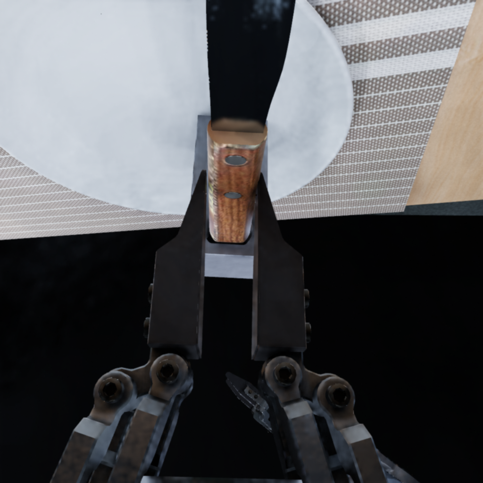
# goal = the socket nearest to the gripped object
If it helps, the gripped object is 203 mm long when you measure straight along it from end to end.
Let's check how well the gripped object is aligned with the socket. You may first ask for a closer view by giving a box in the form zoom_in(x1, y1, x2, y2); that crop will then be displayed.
zoom_in(160, 130, 320, 290)
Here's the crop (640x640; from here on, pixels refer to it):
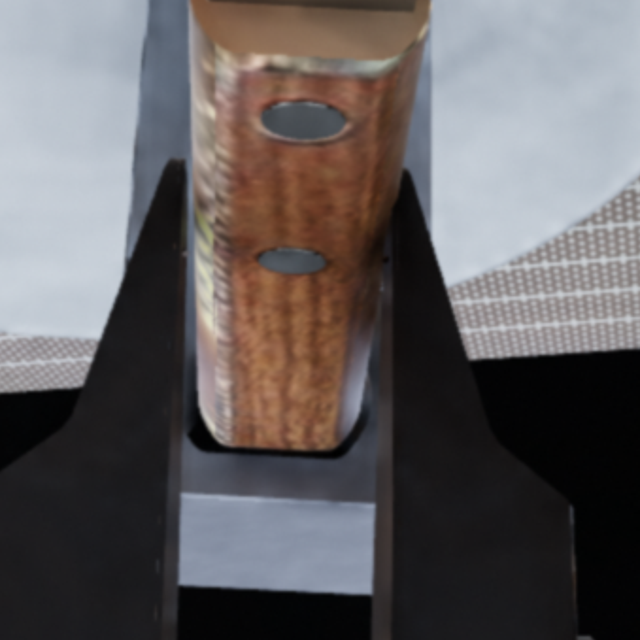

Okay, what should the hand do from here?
Tilt the gripped object's tail end 9 degrees away from the camera, pivoting on its leading end. Shift the gripped object 3 mm away from the camera. Then guide it straight in.

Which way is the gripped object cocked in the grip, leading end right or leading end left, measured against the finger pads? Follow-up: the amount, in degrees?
left, 1 degree
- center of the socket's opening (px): x=272, y=391
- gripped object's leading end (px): x=278, y=404
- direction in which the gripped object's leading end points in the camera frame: [-0.05, 0.24, 0.97]
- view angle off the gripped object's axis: 16 degrees
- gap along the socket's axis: 2 mm
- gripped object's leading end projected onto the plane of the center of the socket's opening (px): x=278, y=411
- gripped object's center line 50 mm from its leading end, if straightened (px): x=309, y=182
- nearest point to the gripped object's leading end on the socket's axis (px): x=273, y=384
